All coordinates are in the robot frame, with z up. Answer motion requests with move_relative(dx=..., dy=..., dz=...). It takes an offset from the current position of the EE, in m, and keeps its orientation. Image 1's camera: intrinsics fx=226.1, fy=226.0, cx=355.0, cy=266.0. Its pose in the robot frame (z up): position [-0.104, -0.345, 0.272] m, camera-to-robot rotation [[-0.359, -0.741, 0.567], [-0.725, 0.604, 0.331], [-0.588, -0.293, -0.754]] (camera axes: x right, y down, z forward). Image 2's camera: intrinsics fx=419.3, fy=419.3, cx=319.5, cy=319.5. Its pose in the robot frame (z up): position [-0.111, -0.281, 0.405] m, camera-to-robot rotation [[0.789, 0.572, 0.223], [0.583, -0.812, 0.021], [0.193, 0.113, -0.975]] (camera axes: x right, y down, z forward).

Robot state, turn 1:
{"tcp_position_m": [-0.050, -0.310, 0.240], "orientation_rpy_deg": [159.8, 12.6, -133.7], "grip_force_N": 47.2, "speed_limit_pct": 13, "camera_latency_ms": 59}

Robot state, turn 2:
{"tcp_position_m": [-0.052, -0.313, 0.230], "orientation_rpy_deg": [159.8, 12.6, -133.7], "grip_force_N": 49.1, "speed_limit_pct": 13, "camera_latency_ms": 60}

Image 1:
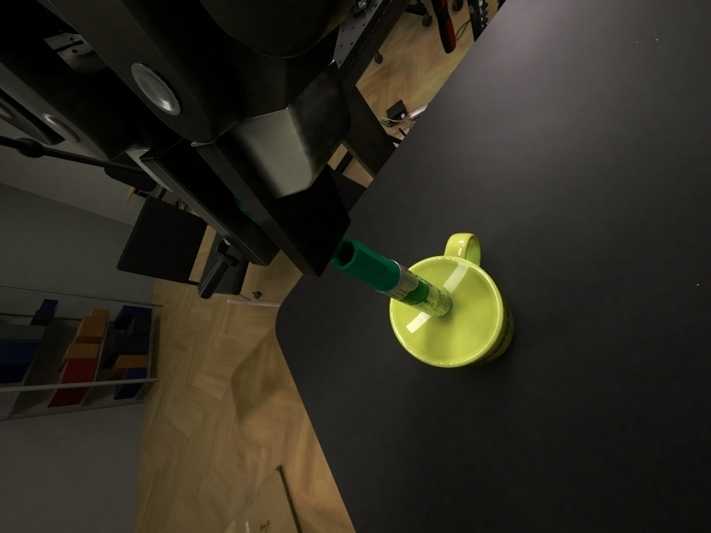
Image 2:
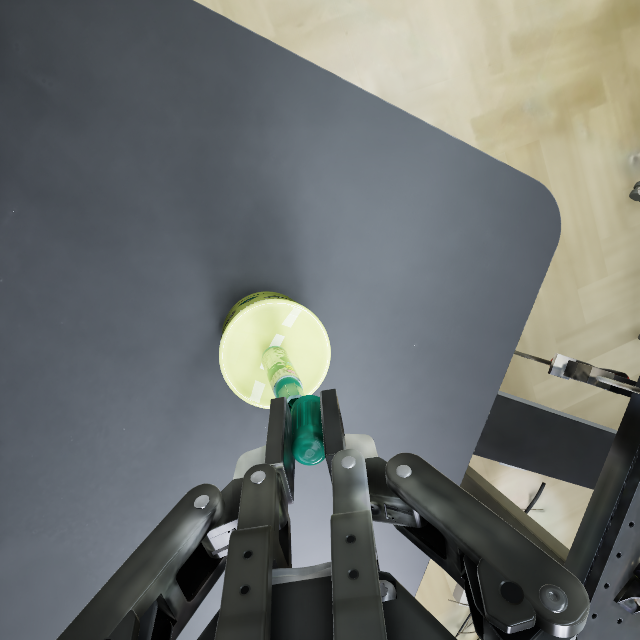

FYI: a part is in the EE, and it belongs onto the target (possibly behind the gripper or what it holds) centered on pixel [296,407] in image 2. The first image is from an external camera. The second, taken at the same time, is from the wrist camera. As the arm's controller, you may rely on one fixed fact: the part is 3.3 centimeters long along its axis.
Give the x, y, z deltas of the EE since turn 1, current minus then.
[-0.002, -0.003, -0.010]
